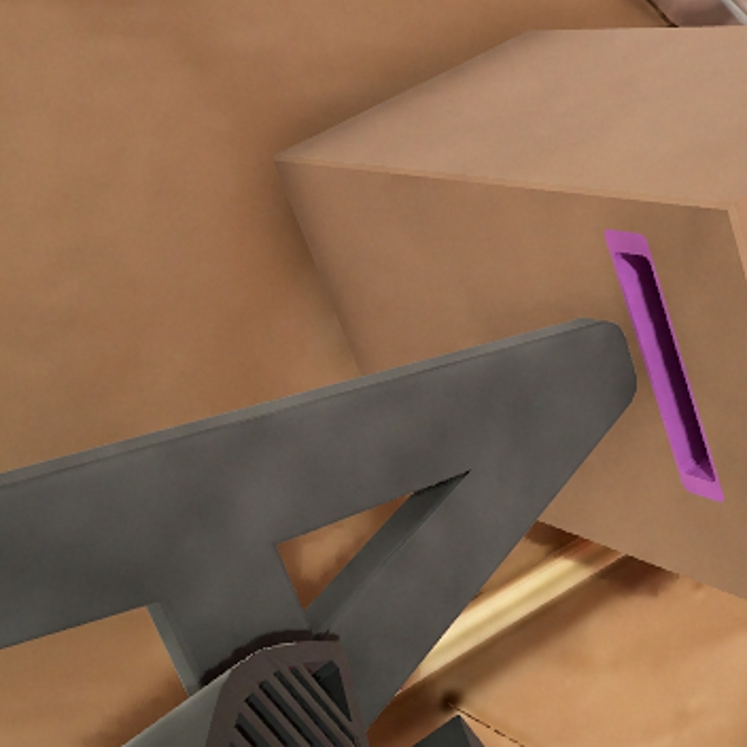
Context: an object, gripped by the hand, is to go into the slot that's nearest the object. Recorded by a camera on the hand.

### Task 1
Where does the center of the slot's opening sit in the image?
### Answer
(665, 370)
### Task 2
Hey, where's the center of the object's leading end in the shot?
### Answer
(617, 352)
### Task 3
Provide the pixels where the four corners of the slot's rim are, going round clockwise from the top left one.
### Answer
(612, 250), (648, 256), (716, 483), (681, 472)
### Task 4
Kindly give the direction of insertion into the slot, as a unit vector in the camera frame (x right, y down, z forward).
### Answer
[0.71, -0.48, 0.52]
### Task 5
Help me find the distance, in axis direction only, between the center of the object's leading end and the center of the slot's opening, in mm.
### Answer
3 mm
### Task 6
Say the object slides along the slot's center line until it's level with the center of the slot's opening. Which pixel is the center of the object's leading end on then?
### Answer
(637, 339)
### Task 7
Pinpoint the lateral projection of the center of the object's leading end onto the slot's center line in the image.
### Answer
(646, 383)
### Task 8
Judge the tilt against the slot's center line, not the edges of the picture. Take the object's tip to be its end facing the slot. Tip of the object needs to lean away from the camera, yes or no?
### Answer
No
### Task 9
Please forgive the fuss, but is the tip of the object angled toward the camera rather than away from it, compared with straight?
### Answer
No
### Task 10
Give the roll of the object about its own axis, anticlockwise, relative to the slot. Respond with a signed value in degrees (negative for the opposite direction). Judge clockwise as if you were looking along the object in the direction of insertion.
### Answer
-1
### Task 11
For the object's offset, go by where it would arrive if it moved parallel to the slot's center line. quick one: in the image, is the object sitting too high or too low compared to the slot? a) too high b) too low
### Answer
a
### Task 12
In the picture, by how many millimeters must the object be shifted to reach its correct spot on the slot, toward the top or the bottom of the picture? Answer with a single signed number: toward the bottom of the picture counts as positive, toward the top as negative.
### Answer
+4 mm
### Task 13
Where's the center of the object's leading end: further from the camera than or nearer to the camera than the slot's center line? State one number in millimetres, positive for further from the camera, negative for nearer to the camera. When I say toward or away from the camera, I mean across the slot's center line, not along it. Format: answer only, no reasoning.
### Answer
1
